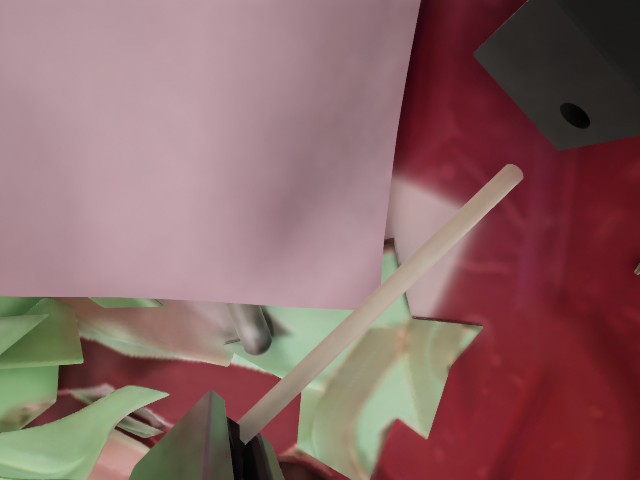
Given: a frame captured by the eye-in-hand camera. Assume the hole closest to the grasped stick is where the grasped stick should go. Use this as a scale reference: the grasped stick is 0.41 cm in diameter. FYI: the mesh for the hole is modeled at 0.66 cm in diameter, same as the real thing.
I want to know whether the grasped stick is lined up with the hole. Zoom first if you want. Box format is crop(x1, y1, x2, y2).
crop(360, 20, 640, 300)
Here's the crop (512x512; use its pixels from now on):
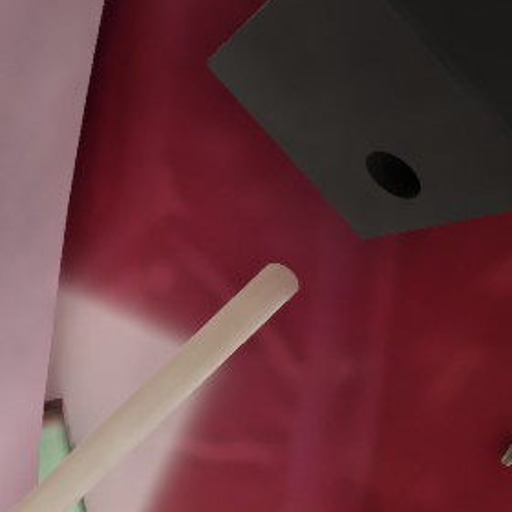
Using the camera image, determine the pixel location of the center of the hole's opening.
(392, 175)
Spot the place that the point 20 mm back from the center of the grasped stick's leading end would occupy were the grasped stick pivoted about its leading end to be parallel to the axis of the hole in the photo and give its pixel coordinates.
(148, 402)
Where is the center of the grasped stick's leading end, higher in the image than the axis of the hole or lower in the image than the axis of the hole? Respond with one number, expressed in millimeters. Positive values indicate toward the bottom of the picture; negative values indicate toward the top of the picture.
0.0
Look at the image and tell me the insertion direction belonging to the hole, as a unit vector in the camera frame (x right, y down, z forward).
[0.72, -0.69, -0.08]
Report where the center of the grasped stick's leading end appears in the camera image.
(285, 275)
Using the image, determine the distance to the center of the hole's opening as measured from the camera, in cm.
9.9 cm
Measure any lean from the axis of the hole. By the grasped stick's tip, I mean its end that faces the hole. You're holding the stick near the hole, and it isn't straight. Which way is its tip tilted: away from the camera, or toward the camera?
away
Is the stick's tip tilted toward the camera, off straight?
No.
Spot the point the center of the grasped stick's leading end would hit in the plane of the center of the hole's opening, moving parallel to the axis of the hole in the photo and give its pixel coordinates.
(391, 176)
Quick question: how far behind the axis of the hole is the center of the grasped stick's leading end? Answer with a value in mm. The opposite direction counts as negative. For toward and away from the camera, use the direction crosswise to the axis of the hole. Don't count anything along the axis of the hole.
0.3
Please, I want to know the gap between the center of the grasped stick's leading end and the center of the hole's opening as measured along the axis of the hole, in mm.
15.1 mm
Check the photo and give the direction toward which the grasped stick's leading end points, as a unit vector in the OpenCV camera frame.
[0.73, -0.68, 0.05]
